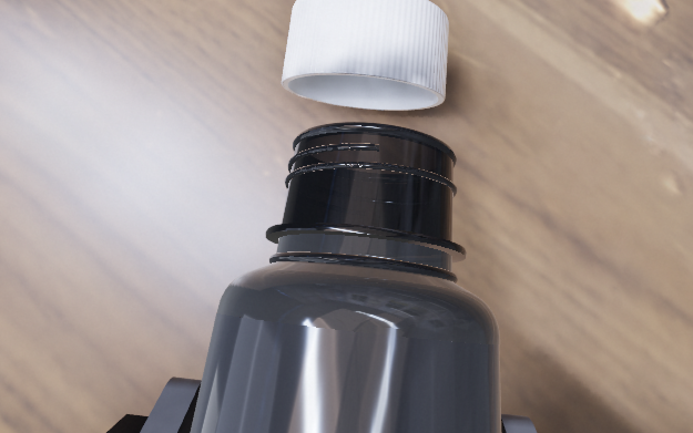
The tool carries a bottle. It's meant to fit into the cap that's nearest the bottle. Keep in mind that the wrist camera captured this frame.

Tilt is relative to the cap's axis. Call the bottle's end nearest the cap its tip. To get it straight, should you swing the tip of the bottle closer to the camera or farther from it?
closer

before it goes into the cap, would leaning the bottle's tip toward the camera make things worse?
no

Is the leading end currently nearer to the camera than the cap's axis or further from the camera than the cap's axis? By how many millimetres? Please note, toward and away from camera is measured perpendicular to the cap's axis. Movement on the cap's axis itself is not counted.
8.3 mm nearer

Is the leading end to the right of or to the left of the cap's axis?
right

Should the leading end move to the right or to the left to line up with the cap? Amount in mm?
3.5 mm left
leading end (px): [374, 151]
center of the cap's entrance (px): [362, 94]
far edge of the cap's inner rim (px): [362, 107]
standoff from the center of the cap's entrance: 13.3 mm
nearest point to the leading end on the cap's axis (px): [357, 153]
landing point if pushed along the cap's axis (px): [379, 87]
